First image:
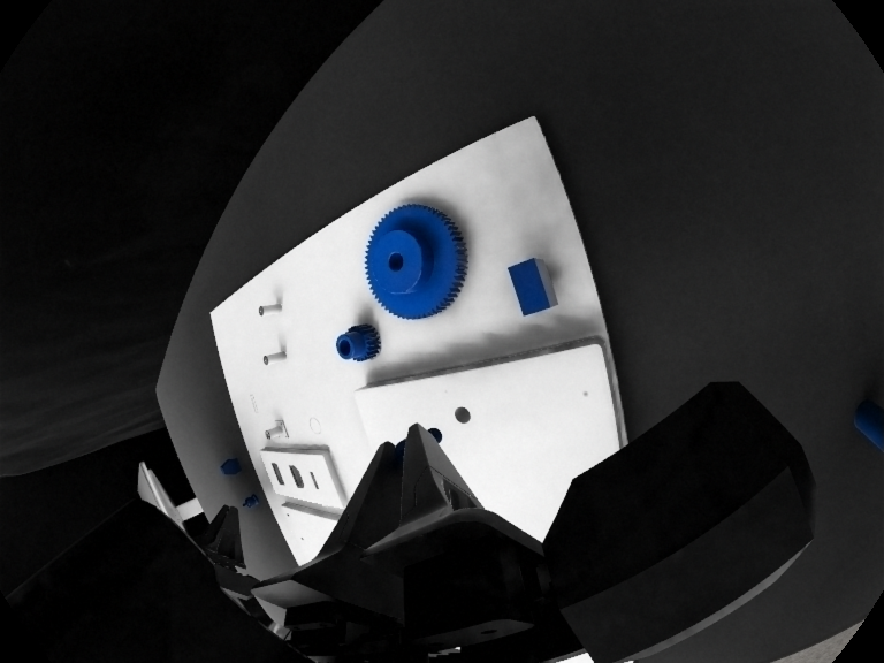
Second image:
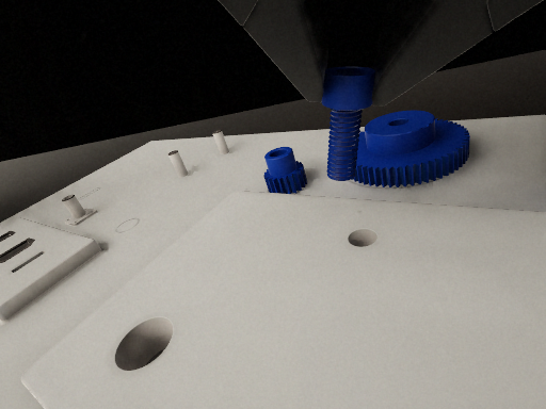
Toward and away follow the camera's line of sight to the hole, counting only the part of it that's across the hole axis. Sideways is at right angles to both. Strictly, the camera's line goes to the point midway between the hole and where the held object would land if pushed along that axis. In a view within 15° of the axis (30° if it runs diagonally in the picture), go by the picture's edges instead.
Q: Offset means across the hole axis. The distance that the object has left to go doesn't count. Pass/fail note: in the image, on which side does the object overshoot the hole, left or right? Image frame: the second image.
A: Left

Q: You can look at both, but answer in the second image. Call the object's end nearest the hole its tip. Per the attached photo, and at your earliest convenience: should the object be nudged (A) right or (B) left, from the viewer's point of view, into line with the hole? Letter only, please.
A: A

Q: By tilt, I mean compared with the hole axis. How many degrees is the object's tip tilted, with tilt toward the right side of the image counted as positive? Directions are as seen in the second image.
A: -14°
